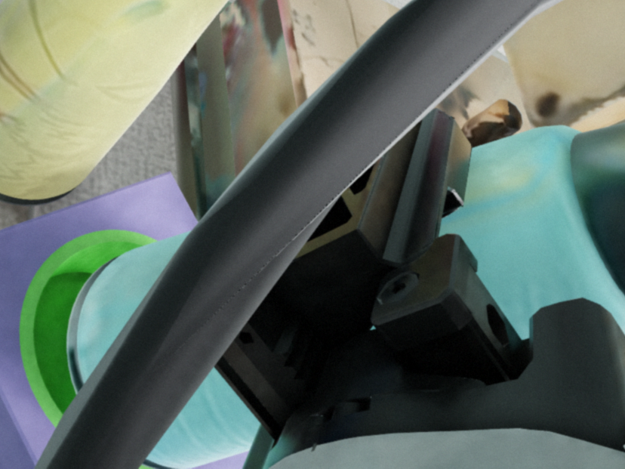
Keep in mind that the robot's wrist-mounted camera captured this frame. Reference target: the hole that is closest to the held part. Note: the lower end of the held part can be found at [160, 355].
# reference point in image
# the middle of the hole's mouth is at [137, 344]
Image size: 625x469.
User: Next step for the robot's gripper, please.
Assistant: Swing the held part's rear end 6° up in the image and 2° closer to the camera, pivoting on its leading end. Move the held part 6.7 mm up in the image and 3.5 mm closer to the camera. Then slide it straight in.
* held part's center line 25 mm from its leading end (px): [208, 341]
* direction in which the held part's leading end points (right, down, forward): [-0.70, 0.34, 0.63]
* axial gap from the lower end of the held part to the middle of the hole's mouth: 4.1 mm
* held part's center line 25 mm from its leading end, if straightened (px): [202, 335]
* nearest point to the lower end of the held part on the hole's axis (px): [143, 341]
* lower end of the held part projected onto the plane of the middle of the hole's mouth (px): [153, 358]
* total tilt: 7°
